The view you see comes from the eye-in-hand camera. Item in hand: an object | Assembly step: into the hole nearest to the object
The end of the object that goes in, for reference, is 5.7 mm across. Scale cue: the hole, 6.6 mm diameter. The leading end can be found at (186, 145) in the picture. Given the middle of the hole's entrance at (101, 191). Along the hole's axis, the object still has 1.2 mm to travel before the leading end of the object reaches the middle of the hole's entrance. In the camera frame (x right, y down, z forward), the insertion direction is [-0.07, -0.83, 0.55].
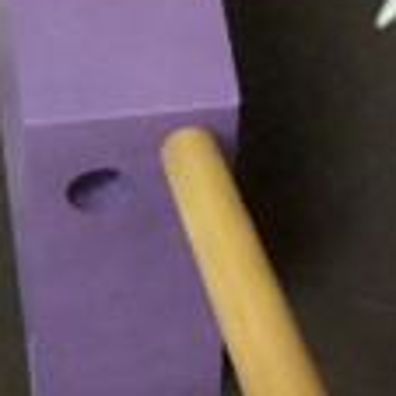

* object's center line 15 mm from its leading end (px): (225, 243)
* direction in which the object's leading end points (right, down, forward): [-0.14, -0.64, 0.76]
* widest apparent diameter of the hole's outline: 72 px
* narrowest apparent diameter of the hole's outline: 44 px
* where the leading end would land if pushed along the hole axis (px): (184, 135)

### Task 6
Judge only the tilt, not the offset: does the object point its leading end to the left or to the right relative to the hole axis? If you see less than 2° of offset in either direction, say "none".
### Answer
left

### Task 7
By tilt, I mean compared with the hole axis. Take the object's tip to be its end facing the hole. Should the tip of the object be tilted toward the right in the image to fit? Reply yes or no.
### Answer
yes
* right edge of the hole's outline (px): (137, 185)
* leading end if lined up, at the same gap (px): (103, 201)

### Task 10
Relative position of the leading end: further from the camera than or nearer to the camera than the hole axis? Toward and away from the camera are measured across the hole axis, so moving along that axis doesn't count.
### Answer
nearer

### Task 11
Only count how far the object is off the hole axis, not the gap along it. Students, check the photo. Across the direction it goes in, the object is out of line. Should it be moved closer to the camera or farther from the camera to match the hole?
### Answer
Farther

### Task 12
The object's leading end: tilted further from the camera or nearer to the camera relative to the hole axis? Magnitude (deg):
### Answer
15° further
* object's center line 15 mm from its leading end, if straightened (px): (209, 278)
